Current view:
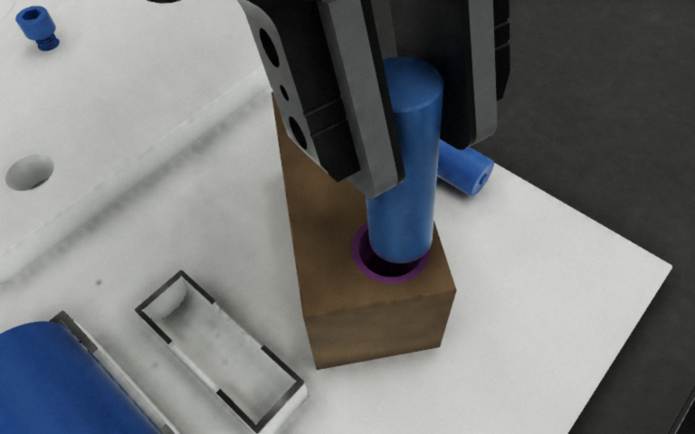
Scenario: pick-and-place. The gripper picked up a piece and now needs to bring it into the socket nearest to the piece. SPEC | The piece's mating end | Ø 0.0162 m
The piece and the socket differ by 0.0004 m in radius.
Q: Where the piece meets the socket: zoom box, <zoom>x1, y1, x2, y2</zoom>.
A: <zoom>210, 70, 510, 370</zoom>
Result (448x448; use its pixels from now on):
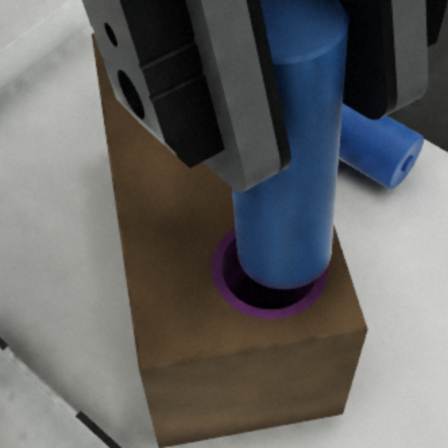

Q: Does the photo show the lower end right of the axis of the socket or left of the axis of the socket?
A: Right

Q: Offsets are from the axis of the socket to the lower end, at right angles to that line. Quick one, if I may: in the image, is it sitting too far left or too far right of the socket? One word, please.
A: right

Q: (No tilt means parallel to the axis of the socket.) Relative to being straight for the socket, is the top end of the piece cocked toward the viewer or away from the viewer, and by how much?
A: Away from the viewer, 3.6°

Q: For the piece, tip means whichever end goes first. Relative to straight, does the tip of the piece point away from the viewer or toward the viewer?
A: toward

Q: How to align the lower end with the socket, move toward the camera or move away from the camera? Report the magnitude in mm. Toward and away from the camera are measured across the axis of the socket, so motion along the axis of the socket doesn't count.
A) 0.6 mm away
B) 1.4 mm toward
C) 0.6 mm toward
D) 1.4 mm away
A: C

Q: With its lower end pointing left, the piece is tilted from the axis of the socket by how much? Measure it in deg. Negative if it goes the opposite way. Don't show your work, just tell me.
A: -3.1

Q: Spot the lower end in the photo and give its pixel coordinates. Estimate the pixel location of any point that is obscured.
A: (284, 251)

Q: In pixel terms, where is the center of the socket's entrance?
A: (269, 266)

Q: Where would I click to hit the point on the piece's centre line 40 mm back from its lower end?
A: (282, 75)

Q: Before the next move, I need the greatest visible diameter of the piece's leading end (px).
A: 94 px

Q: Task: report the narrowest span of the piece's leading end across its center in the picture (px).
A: 76 px

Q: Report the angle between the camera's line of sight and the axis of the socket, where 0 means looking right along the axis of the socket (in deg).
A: 30.9°

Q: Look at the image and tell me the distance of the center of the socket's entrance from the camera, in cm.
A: 14.3 cm

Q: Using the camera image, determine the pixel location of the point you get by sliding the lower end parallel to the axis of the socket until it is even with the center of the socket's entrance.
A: (283, 264)
